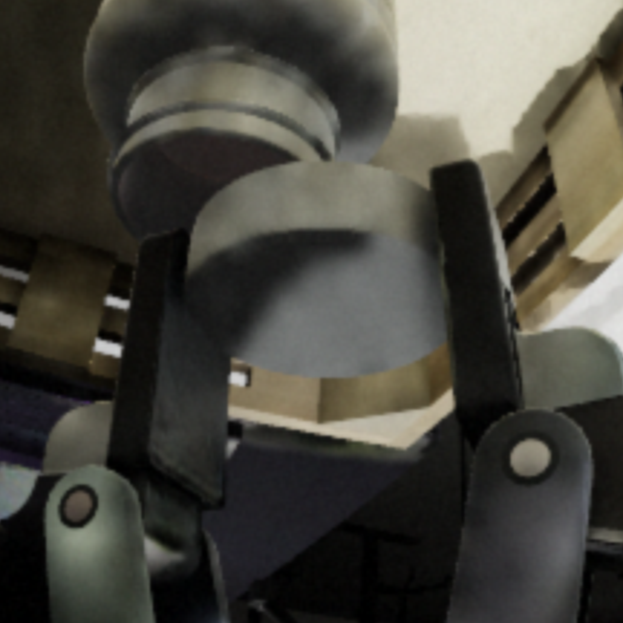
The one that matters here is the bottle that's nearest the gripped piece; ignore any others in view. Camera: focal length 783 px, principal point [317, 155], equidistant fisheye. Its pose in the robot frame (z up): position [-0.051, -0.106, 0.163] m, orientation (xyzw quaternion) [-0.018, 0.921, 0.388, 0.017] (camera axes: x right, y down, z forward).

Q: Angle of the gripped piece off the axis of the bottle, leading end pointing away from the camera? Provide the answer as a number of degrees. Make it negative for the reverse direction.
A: -1
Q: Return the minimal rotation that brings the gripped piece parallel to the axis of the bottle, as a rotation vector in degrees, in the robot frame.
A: [1, 1, 0]
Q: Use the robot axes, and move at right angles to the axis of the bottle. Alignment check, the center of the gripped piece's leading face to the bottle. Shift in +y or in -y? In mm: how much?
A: -y, 1.4 mm
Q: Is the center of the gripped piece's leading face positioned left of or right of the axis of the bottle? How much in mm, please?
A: right, 17.0 mm
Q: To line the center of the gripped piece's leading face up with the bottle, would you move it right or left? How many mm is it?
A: left, 17.0 mm
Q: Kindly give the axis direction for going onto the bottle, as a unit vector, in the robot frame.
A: [0.00, 0.00, -1.00]
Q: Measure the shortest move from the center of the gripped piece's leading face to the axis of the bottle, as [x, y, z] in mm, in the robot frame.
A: [17.0, -1.4, 0.0]
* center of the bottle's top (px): [218, 209]
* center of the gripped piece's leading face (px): [326, 252]
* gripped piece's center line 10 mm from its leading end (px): [325, 308]
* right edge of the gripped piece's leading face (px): [457, 262]
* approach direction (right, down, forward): [0.05, -0.71, 0.70]
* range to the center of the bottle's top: 12.1 cm
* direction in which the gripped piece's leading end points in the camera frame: [0.03, -0.72, 0.69]
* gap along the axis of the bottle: 6.1 mm
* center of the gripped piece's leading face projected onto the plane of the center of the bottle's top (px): [327, 220]
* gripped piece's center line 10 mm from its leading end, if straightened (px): [323, 308]
